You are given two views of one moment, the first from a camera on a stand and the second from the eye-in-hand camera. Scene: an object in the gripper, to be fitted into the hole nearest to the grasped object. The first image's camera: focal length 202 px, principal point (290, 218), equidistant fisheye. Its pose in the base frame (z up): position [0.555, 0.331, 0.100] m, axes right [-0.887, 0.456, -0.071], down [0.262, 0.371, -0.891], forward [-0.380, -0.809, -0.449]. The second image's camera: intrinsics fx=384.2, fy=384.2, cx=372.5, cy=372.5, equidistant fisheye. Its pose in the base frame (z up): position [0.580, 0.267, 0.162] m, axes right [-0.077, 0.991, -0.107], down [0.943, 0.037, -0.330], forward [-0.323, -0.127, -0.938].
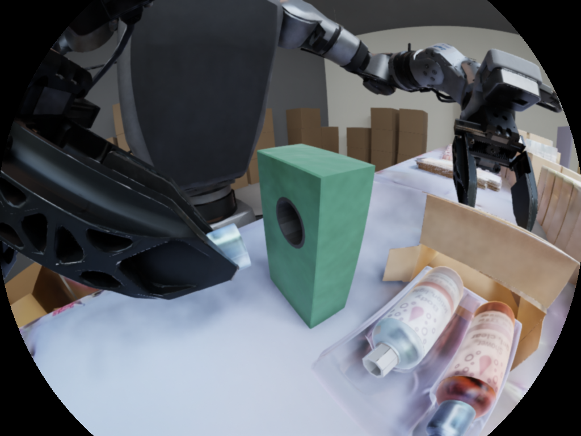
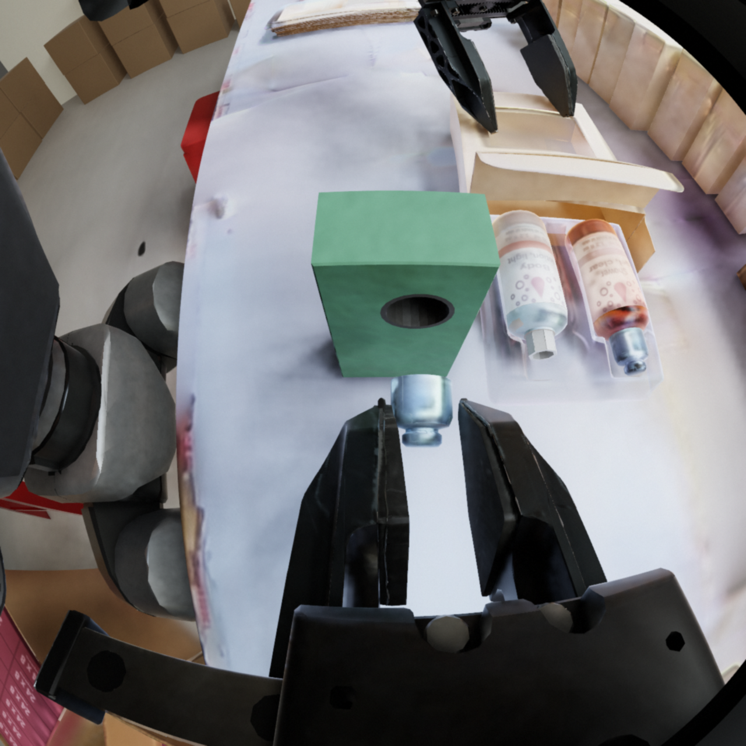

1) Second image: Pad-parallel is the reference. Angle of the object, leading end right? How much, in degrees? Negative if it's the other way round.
+0.8
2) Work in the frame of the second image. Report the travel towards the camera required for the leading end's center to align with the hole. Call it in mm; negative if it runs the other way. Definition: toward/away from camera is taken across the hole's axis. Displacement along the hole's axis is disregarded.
+1.8
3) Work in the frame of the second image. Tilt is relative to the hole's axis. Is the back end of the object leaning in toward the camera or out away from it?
away
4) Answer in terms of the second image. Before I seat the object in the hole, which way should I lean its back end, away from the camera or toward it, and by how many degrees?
Toward the camera, by 3.9 degrees.
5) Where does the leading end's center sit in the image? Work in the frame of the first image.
(242, 244)
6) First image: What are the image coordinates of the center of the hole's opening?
(289, 223)
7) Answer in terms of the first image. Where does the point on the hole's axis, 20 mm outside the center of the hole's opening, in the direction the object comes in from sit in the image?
(243, 239)
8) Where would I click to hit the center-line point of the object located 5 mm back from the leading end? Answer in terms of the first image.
(229, 249)
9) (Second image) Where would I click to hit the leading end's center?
(421, 381)
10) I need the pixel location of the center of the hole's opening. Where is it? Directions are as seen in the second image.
(417, 312)
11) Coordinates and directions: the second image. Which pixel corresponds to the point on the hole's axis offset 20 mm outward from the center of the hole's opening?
(420, 376)
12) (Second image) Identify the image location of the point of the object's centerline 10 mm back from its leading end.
(421, 416)
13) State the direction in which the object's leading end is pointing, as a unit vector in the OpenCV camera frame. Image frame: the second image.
[0.01, -0.96, 0.27]
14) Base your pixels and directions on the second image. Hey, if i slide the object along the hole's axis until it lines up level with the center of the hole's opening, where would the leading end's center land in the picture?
(417, 315)
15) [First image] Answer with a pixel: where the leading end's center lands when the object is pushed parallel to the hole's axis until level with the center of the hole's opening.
(289, 227)
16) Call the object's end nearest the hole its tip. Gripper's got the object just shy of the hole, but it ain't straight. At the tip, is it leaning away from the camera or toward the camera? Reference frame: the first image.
Toward
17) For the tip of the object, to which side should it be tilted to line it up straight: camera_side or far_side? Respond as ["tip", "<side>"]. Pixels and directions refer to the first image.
["tip", "far_side"]
